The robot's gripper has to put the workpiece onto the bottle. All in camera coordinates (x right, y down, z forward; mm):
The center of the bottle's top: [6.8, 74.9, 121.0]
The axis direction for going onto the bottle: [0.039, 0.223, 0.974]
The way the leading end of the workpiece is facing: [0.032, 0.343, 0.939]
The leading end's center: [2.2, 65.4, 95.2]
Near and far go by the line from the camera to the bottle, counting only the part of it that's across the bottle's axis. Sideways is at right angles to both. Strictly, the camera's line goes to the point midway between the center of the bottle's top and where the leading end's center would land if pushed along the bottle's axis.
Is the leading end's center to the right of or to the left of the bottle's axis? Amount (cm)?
0.35 cm left
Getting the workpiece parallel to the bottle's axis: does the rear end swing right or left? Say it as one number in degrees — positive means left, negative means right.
0
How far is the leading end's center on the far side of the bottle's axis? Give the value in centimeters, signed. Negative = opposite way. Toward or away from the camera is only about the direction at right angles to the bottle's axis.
-0.35
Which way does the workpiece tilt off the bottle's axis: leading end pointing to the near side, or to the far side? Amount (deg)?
7° to the far side
